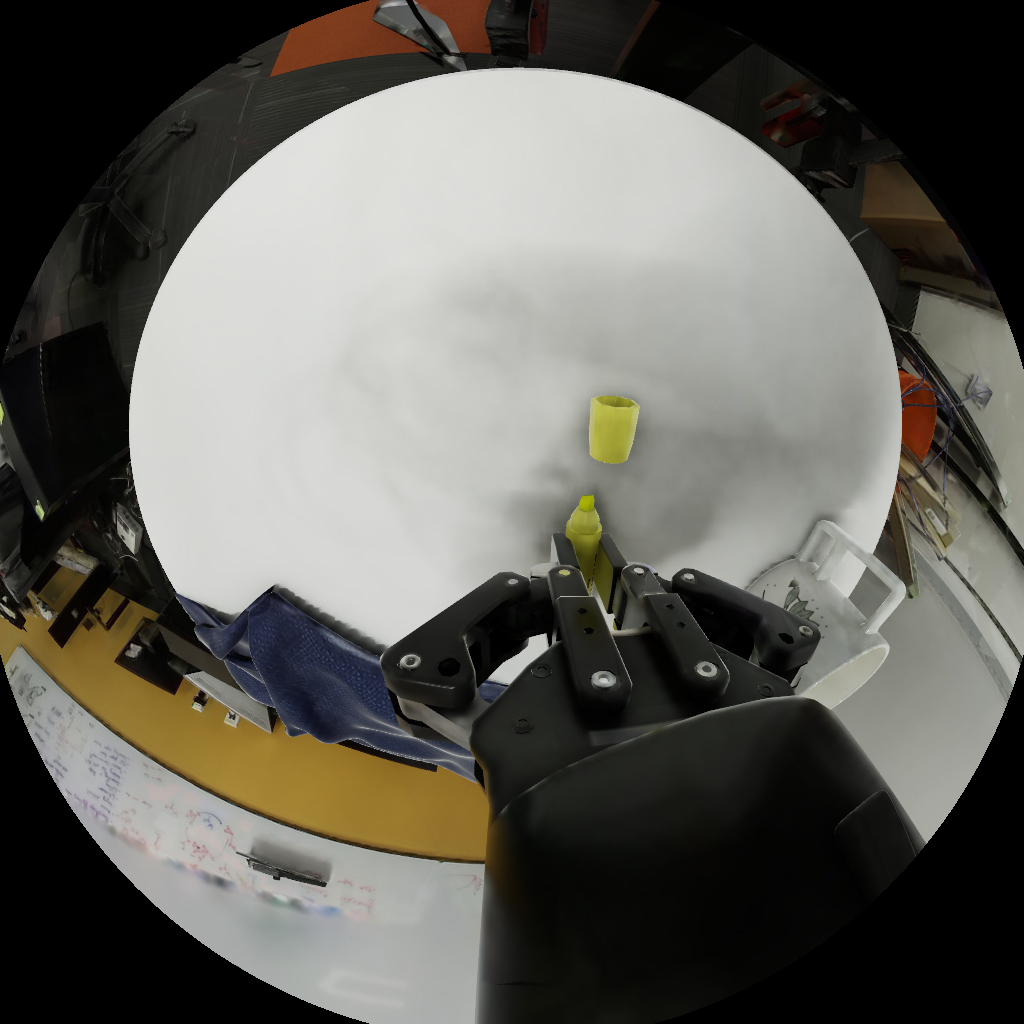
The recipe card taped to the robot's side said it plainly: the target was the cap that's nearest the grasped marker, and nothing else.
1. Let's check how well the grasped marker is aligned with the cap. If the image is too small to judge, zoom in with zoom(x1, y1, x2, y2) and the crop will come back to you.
zoom(510, 410, 650, 550)
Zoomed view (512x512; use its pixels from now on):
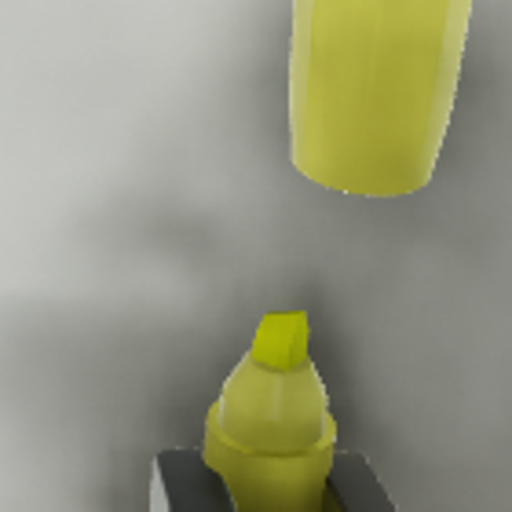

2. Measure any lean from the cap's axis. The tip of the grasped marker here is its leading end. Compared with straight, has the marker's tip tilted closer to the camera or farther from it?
Farther from the camera.

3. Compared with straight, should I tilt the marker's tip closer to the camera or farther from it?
Closer to the camera.

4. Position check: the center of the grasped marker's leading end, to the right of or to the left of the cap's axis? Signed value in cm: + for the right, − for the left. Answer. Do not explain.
-0.6

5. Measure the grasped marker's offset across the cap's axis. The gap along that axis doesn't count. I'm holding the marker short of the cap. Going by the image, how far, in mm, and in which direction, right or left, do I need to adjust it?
6 mm, right

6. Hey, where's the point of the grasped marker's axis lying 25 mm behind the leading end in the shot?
(267, 485)

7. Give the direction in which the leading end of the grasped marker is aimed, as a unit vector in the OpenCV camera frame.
[0.00, -0.87, -0.50]

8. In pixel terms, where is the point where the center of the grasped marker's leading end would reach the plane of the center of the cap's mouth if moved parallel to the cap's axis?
(304, 179)

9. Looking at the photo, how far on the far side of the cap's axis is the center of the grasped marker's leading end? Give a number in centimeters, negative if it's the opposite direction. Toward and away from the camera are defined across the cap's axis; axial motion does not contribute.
-0.6

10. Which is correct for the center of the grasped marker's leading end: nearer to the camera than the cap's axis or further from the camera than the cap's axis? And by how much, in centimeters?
nearer, 0.6 cm

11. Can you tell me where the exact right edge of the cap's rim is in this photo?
(424, 174)

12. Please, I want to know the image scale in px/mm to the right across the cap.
8.8

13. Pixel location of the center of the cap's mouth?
(361, 165)

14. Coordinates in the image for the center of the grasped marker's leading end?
(288, 306)

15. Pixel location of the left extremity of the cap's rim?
(297, 156)
